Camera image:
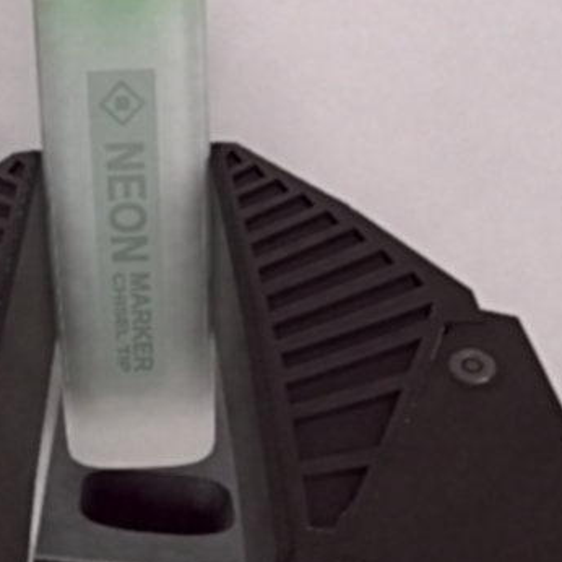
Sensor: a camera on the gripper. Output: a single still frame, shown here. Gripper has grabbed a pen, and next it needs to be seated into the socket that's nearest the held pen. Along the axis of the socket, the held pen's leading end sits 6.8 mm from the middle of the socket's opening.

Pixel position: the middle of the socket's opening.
[157, 501]
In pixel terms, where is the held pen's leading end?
[141, 447]
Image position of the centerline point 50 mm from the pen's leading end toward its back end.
[126, 157]
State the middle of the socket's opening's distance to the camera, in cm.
13.1 cm
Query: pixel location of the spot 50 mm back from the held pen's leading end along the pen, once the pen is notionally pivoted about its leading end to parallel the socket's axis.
[184, 160]
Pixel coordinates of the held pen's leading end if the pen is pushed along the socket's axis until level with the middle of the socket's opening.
[136, 479]
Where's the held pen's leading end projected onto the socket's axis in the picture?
[162, 470]
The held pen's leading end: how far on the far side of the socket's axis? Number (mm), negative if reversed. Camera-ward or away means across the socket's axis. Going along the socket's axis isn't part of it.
5.3
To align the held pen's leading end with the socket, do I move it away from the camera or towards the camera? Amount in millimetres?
Towards, 5.3 mm
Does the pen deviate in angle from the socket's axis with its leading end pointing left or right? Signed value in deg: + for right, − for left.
9
